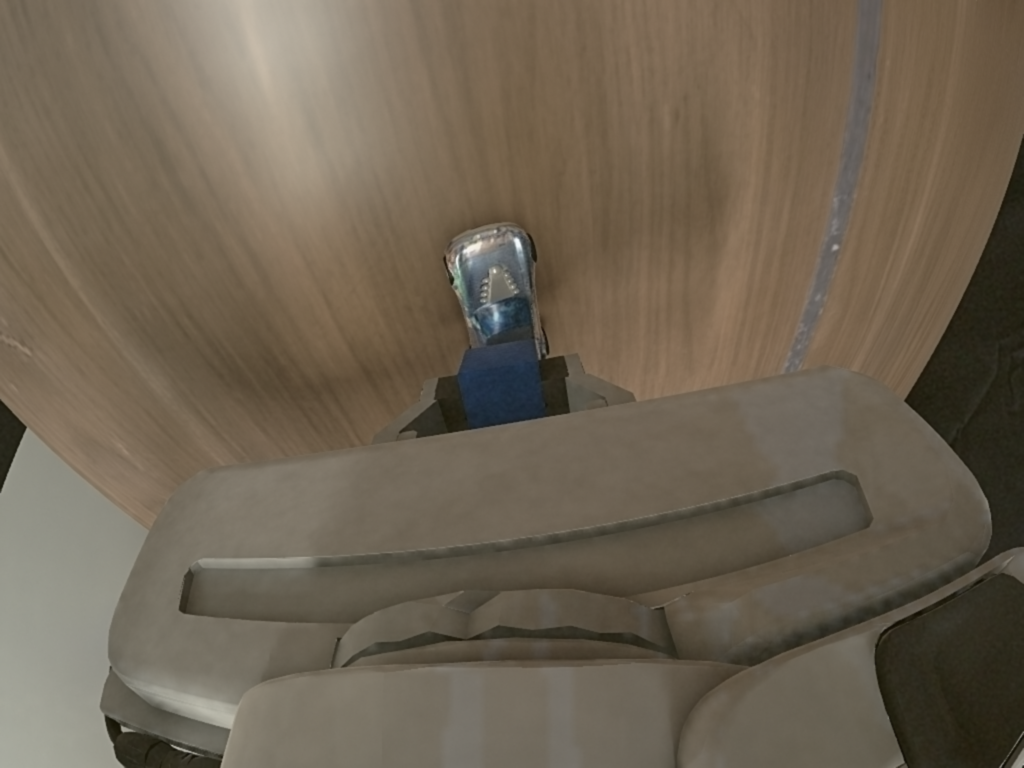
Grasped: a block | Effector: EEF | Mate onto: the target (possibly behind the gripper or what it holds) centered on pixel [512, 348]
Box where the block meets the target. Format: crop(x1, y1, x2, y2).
crop(420, 300, 610, 490)
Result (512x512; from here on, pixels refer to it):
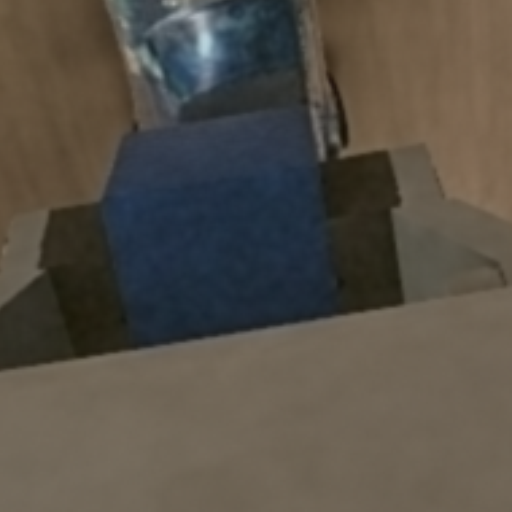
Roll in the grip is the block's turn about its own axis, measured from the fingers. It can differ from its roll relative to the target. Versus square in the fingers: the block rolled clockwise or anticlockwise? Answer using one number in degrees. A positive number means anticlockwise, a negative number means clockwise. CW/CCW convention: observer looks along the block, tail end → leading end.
-1
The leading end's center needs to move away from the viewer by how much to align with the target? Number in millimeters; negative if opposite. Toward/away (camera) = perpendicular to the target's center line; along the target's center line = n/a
6
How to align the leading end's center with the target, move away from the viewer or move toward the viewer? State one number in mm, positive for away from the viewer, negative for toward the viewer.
6
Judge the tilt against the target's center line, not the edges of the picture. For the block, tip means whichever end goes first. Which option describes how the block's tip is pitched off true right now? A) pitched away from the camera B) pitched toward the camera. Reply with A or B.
A
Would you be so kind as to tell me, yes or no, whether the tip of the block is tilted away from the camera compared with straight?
Yes
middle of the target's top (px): (250, 131)
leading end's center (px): (230, 205)
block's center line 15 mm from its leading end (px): (228, 249)
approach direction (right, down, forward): [-0.26, -0.69, 0.67]
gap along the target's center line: 18 mm
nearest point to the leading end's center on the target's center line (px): (284, 215)
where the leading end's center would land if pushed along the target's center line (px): (199, 120)
